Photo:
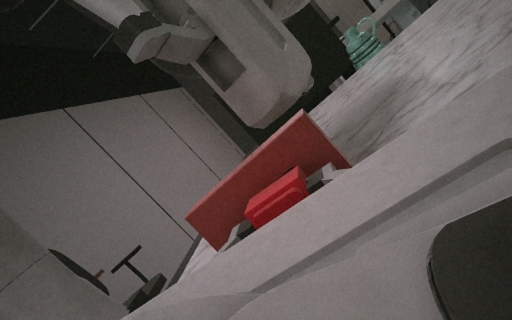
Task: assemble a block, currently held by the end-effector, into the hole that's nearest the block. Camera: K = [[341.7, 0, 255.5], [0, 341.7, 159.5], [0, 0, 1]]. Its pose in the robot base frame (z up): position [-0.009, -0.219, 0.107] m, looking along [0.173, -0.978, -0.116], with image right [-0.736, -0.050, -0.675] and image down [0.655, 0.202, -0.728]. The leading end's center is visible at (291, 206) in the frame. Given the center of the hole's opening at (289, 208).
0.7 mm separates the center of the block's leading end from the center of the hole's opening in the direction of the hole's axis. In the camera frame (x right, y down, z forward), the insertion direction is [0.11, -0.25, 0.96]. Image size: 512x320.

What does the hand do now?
Twist the block 5° counterclockwise, as seen from its rear end. Shift the block 1.0 mm left and 1.6 mm to the far side. Then push it straight in.

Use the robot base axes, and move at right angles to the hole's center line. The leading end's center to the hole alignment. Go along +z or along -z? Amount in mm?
0.5 mm -z

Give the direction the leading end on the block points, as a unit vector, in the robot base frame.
[-0.09, -1.00, -0.01]

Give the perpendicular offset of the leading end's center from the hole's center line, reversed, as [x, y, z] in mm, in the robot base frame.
[1.8, -0.1, -0.5]

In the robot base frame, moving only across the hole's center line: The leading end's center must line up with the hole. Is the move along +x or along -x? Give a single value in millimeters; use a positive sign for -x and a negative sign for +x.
-1.8

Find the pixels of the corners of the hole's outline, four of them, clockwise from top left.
(246, 205), (292, 166), (334, 211), (287, 247)

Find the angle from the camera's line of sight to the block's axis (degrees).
23

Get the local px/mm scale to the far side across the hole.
1.8

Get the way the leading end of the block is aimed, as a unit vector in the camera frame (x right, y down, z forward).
[0.12, -0.26, 0.96]

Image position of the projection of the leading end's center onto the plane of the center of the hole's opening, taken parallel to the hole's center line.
(291, 205)
